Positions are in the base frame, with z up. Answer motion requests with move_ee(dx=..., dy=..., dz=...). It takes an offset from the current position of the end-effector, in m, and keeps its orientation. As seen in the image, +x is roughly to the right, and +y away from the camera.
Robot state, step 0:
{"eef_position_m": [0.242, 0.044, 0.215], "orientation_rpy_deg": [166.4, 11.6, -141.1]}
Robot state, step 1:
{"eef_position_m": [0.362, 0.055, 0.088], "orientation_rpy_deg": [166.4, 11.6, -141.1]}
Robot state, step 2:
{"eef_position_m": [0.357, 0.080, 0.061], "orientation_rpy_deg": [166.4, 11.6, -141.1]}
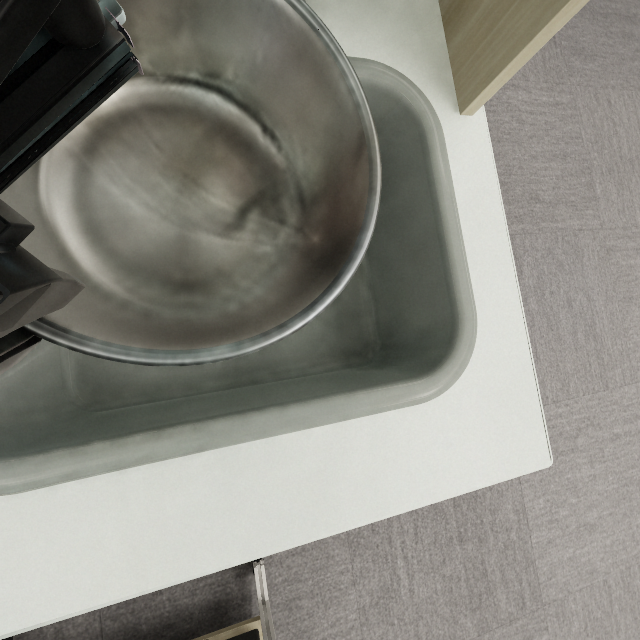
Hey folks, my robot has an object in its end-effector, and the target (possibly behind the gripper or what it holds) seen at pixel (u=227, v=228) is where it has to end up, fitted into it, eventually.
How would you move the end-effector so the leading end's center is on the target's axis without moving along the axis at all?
move_ee(dx=0.015, dy=-0.005, dz=0.000)
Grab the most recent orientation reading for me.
[166.4, 11.6, -141.1]
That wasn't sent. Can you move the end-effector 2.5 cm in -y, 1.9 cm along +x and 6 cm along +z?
move_ee(dx=0.019, dy=-0.025, dz=0.060)
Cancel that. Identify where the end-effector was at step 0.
[0.242, 0.044, 0.215]
